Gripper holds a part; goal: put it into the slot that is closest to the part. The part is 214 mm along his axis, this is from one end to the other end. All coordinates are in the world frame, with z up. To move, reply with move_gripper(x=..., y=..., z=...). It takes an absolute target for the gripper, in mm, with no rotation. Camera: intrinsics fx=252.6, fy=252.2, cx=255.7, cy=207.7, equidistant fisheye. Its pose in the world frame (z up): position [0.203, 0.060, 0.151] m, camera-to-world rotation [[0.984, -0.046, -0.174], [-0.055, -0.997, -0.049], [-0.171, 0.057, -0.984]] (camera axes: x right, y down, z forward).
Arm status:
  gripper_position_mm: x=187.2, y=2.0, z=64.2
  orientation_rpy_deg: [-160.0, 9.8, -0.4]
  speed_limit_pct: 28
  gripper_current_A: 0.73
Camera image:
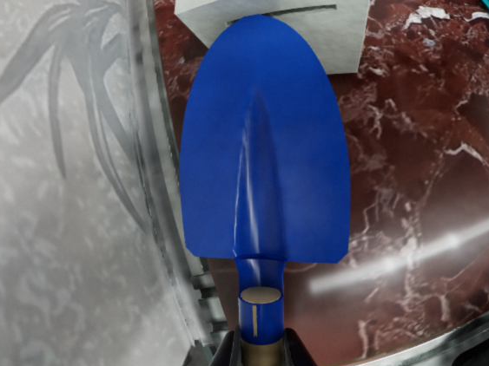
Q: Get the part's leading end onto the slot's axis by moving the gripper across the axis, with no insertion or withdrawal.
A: move_gripper(x=198.3, y=2.0, z=60.8)
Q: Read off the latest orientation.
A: [-160.0, 9.8, -0.4]
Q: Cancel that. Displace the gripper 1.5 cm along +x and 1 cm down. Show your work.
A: Now at x=187.2, y=2.0, z=64.2
Move by x=15.0, y=0.0, z=-10.0
x: 187.2 + 15.0 = 202.2
y: 2.0 + 0.0 = 2.0
z: 64.2 - 10.0 = 54.2
Answer: move_gripper(x=202.2, y=2.0, z=54.2)
